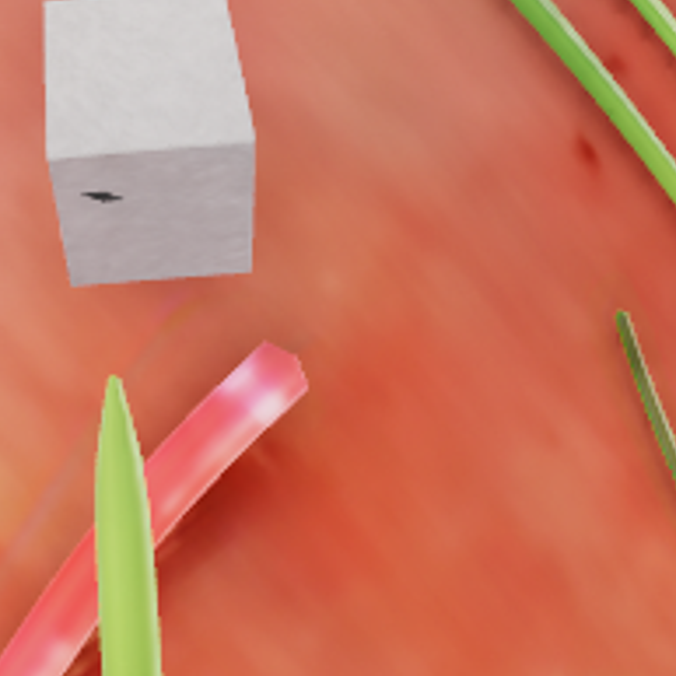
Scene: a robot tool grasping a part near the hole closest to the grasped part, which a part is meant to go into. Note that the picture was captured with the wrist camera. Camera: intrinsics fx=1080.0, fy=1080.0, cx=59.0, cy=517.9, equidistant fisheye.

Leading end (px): (113,375)
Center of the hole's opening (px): (104,196)
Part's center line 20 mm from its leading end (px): (122,516)
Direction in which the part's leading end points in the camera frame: [-0.03, -0.89, 0.46]
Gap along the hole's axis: 33.3 mm
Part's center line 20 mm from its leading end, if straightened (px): (121,517)
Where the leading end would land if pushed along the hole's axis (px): (102,186)

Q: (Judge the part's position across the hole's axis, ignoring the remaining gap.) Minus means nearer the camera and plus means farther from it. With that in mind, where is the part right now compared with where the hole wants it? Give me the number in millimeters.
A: -2.1 mm

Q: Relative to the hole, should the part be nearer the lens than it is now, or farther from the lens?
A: Farther
